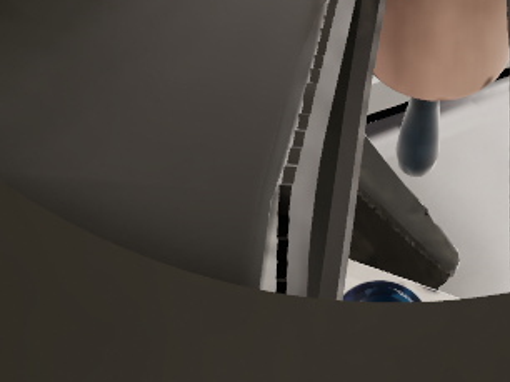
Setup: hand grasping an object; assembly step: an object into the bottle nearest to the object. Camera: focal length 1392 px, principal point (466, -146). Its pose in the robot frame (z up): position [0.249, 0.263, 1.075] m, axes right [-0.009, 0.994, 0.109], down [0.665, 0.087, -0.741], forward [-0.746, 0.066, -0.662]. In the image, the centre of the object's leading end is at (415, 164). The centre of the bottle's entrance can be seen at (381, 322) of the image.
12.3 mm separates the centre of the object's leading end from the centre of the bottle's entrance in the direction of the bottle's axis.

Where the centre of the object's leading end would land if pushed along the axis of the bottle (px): (406, 226)
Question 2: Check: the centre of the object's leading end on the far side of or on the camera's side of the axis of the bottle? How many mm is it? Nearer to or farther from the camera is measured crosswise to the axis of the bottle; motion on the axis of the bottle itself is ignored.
Far side, 12 mm
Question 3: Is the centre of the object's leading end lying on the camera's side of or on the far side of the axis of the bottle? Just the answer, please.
Far side
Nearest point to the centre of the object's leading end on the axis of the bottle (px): (389, 261)
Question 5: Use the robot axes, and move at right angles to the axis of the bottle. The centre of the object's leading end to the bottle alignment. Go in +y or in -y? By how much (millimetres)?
-y, 2 mm
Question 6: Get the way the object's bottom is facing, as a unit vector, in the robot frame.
[-0.10, 0.01, -0.99]
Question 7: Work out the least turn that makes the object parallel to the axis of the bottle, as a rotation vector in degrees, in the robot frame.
[-1, -6, 0]
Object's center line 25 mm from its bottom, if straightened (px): (436, 13)
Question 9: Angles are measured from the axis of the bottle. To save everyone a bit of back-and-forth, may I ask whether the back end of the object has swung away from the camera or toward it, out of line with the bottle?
Toward
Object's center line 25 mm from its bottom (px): (433, 34)
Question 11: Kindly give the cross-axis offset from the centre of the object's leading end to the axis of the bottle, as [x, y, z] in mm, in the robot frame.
[12.3, -2.3, 0.0]
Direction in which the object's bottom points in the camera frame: [-0.10, 0.67, 0.74]
